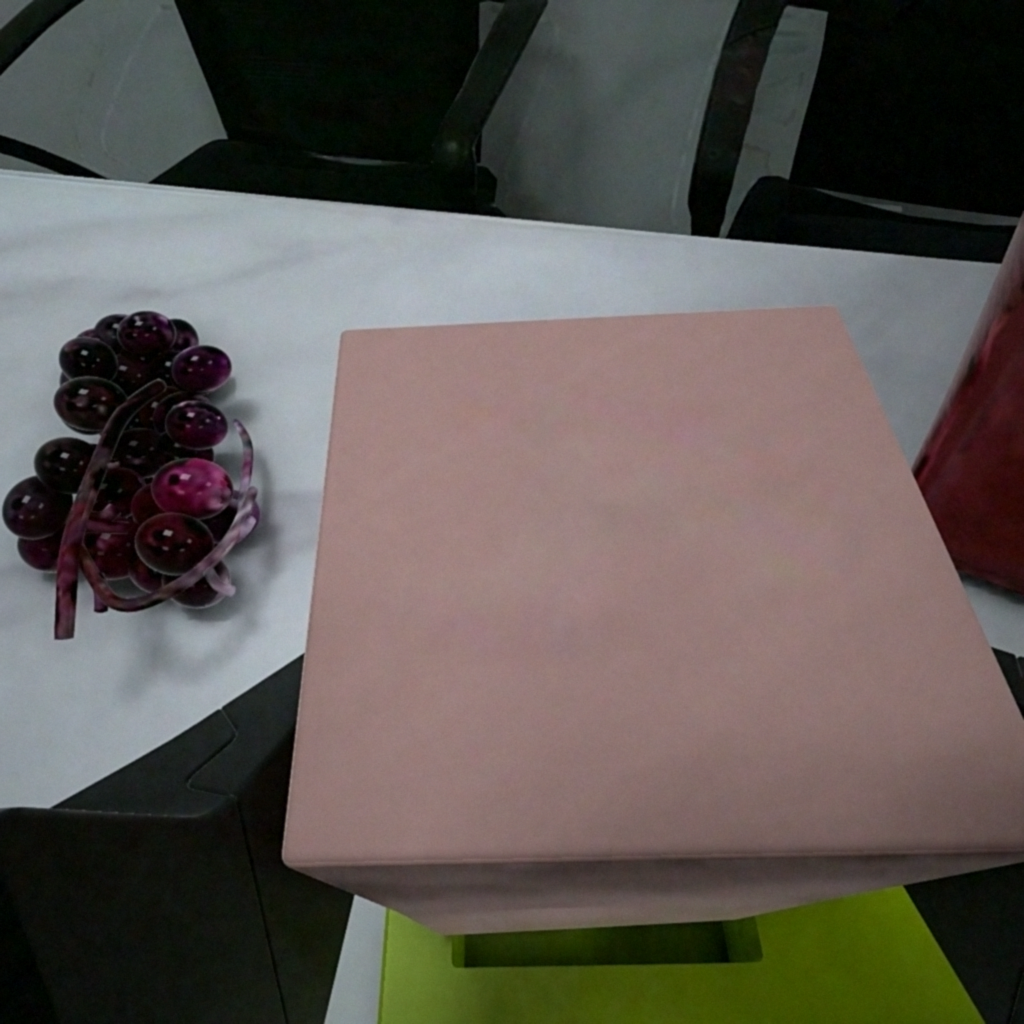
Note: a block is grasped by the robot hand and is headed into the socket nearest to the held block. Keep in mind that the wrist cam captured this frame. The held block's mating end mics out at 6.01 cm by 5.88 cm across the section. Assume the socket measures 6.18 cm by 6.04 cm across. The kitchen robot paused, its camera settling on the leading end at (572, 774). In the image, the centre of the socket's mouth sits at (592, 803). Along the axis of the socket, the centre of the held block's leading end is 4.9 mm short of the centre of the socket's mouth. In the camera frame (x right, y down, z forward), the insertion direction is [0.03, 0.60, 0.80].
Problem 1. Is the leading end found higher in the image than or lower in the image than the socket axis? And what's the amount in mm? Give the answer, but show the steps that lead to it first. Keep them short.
Leading end at (572, 774), socket at (592, 803)
Gap along the axis ≈ 4.9 mm
Pushed straight in, it lands at (572, 780)
Its miss has a component of 23.2 px up in the image
Scale that way ≈ 4.67 px/mm
Offset = 23.2 / 4.67 = 5.0 mm
=> higher, 5.0 mm
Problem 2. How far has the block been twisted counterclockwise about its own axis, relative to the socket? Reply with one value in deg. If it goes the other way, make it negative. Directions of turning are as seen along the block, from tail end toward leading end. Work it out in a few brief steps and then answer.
Across its leading end, its midline runs from (437, 782) to (708, 766)
Matched to the socket, that would run from (437, 778) to (708, 770)
So it's rolled about 2° counterclockwise
=> 2
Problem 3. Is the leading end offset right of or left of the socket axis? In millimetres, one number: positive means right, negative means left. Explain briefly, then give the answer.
Leading end at (572, 774), socket at (592, 803)
Gap along the axis ≈ 4.9 mm
Pushed straight in, it lands at (572, 780)
Its miss has a component of 18.6 px left
Scale that way ≈ 4.46 px/mm
Offset = 18.6 / 4.46 = 4.2 mm
=> -4.2
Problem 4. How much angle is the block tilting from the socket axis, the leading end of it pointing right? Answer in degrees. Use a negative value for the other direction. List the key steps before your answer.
Leading end at (572, 774)
50 mm back along its center line: (587, 701)
If it were straight, that would be at (584, 685)
The difference has a component of 1.9 px right
At about 6.2 px/mm, that's 1.9 / 6.2 = 0.3 mm
Its tail end leans asin(0.3 / 50) = 0° that way
=> 0
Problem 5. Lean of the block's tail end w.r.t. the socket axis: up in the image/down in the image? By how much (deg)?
down, 3 degrees
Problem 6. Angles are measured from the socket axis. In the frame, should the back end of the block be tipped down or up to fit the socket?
up
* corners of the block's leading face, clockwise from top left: (438, 657), (683, 643), (739, 919), (435, 937)
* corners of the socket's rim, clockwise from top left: (456, 679), (705, 671), (764, 961), (449, 970)
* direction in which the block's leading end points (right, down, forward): [0.03, 0.55, 0.83]
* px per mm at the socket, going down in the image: 4.8
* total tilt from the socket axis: 3 degrees
